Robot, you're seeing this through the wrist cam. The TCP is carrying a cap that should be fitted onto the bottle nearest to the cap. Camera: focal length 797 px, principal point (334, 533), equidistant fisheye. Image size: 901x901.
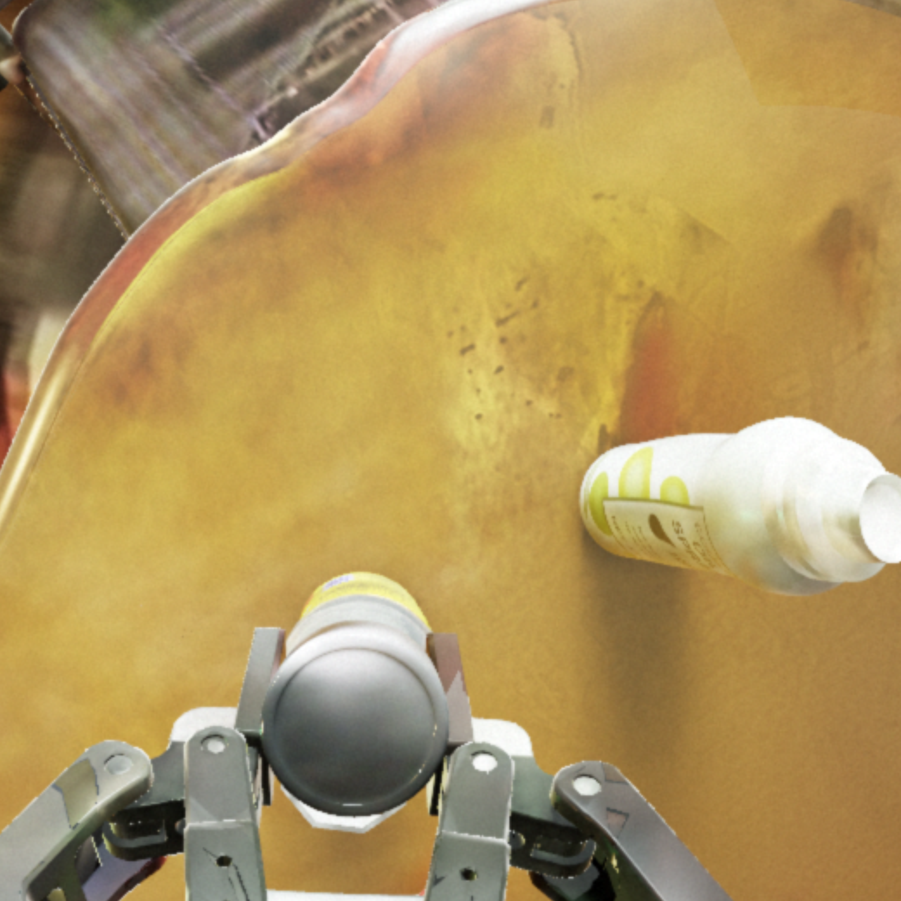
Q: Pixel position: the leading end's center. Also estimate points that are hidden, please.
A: (356, 704)

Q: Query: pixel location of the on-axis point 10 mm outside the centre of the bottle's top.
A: (345, 790)

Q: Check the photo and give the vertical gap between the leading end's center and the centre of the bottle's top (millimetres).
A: 9.8 mm

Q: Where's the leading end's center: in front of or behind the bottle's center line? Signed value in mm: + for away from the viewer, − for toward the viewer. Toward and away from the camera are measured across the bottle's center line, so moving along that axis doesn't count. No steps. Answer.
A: -18.9

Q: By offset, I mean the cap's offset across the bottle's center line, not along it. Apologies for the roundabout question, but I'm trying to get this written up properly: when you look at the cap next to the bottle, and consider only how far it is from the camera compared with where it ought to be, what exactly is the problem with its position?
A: It's too close to the camera

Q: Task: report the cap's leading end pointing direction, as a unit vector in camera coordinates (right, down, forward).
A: [0.05, -0.05, 1.00]

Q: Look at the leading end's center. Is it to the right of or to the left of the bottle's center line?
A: right

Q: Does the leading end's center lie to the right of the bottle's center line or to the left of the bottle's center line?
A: right

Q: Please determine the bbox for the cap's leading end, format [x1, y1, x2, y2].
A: [272, 619, 441, 784]

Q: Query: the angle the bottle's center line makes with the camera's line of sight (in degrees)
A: 20°

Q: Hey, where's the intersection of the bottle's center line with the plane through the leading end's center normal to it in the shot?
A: (345, 789)

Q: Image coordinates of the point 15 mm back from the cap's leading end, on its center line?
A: (354, 725)

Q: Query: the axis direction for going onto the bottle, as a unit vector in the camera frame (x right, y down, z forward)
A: [0.04, -0.05, 1.00]

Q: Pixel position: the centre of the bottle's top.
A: (346, 773)

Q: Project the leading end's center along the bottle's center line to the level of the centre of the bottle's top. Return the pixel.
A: (357, 692)

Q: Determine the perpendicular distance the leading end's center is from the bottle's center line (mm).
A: 18.9 mm

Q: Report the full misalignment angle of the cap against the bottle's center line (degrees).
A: 0°
